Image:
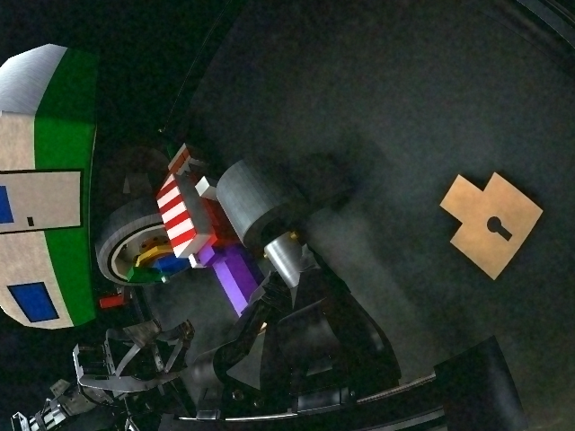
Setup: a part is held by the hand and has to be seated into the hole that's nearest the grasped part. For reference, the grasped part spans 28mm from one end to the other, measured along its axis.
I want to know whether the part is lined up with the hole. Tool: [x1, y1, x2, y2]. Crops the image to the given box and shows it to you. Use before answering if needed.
[210, 170, 330, 290]
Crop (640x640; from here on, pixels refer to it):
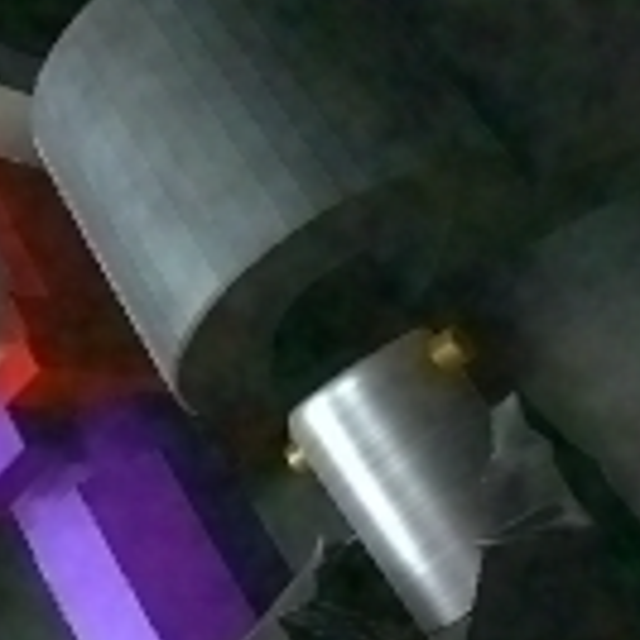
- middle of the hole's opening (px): (358,299)
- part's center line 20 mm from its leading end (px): (459,525)
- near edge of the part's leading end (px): (350,365)
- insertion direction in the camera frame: [-0.52, -0.75, 0.41]
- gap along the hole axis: 8.2 mm
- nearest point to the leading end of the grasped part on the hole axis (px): (396,355)
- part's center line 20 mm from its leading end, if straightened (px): (455,521)
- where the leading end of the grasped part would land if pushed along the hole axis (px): (319,315)
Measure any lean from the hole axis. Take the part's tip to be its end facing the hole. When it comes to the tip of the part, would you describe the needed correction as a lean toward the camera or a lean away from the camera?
Away
